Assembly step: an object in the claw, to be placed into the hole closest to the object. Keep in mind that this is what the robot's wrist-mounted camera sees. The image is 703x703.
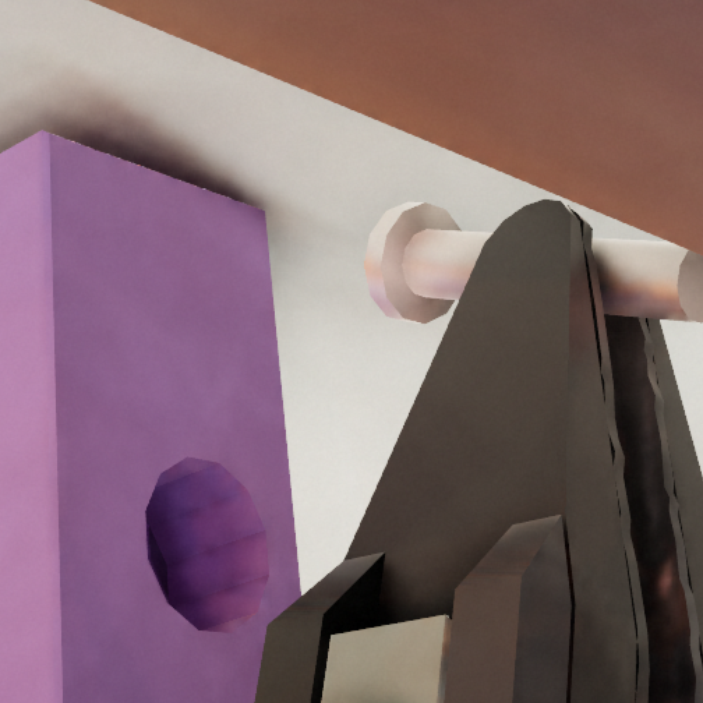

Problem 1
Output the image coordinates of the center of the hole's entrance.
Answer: (209, 543)
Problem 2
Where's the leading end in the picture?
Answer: (408, 261)
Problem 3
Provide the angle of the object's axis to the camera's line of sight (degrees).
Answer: 44
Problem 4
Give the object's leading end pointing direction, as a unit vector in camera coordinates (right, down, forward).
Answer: [-0.70, 0.05, 0.71]
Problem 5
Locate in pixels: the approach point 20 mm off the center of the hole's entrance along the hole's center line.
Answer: (378, 483)
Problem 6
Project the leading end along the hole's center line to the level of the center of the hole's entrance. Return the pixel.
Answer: (151, 373)
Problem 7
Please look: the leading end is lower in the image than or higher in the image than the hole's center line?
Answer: higher
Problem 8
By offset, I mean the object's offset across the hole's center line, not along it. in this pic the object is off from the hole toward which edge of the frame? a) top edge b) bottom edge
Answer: a
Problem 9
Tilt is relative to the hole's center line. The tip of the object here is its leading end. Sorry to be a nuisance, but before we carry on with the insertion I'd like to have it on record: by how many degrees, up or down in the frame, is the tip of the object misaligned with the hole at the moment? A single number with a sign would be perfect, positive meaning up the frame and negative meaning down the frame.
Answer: +20°
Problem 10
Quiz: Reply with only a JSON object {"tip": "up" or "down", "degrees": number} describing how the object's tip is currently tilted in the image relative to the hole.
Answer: {"tip": "up", "degrees": 20}
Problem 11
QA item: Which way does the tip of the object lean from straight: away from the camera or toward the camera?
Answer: The tip leans 16° away from the camera.
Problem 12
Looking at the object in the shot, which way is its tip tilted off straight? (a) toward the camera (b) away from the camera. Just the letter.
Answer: b
